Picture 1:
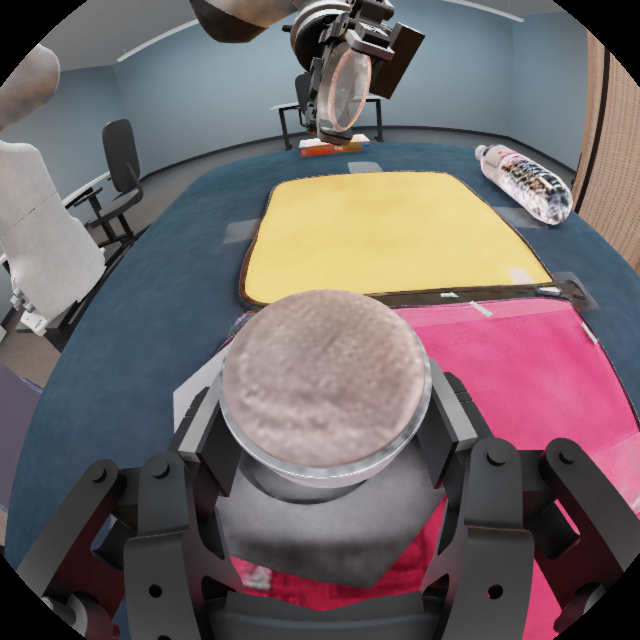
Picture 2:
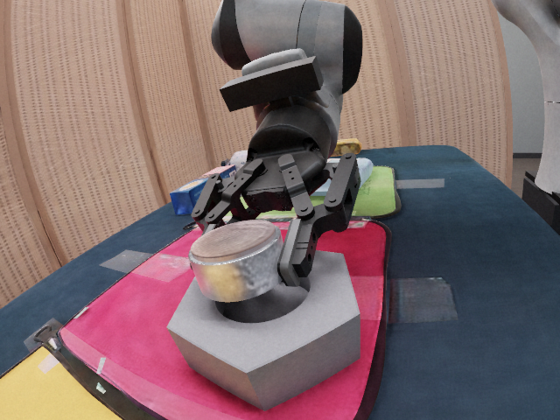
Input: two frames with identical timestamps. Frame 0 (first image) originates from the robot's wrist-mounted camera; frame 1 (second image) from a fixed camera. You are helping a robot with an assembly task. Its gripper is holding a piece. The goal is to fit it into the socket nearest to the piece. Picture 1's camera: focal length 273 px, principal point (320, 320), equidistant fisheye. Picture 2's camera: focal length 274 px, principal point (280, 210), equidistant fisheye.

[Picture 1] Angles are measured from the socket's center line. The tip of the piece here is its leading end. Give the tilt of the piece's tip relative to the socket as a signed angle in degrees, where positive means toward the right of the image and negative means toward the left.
-2.1°

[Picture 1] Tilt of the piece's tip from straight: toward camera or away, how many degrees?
Away, 3.0°
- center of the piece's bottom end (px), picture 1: (327, 402)
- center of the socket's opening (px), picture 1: (306, 421)
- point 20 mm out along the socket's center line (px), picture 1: (295, 399)
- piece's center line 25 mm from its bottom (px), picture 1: (322, 366)
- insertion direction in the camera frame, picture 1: [0.12, 0.67, 0.73]
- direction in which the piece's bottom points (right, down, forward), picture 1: [0.07, 0.64, 0.76]
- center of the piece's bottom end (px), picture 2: (244, 275)
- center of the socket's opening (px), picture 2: (261, 289)
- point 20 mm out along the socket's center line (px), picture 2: (254, 263)
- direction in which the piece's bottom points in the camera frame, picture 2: [0.21, 0.94, 0.28]
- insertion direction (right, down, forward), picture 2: [0.18, 0.93, 0.33]
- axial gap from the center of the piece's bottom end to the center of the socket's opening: 12 mm
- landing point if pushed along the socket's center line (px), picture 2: (248, 290)
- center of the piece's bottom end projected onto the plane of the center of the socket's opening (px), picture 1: (330, 415)
